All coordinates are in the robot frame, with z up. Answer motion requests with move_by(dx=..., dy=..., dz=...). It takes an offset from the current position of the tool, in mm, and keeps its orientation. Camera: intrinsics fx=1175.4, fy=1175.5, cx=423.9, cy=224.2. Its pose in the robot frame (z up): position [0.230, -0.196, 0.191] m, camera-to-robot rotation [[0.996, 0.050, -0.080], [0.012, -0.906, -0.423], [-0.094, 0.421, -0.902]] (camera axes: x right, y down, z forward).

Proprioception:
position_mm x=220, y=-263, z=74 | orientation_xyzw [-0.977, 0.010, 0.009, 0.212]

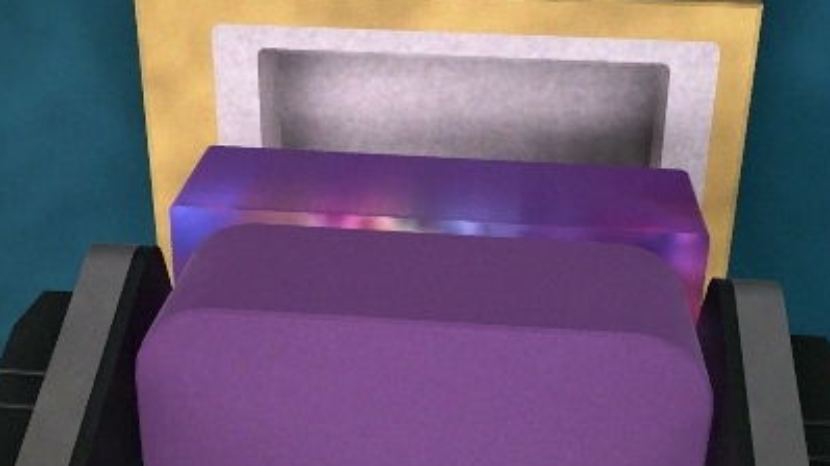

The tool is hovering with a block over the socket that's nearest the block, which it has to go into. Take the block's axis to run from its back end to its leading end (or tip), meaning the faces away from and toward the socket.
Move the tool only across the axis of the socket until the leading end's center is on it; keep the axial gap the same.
move_by(dx=0, dy=3, dz=0)
